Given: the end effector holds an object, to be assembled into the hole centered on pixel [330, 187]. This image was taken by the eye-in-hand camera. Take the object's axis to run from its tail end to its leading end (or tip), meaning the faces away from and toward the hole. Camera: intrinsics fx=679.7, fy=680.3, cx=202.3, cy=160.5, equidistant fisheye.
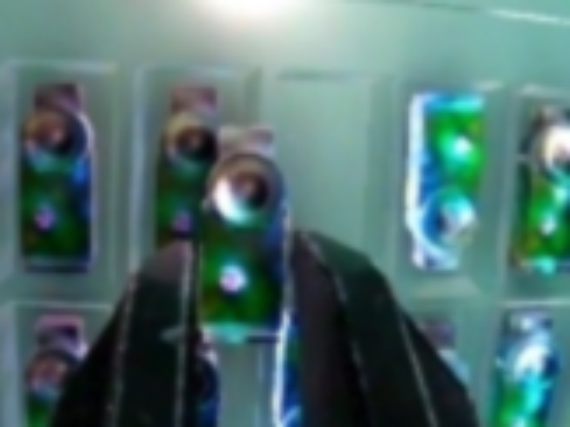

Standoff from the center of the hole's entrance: 8.7 mm
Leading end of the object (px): (242, 230)
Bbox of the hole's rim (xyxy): [263, 66, 393, 299]
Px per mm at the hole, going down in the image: 5.7
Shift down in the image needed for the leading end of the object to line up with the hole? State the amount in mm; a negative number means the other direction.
-5.7
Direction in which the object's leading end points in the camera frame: [0.00, -0.01, 1.00]
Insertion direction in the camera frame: [-0.06, -0.09, 0.99]
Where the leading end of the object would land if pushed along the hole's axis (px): (235, 220)
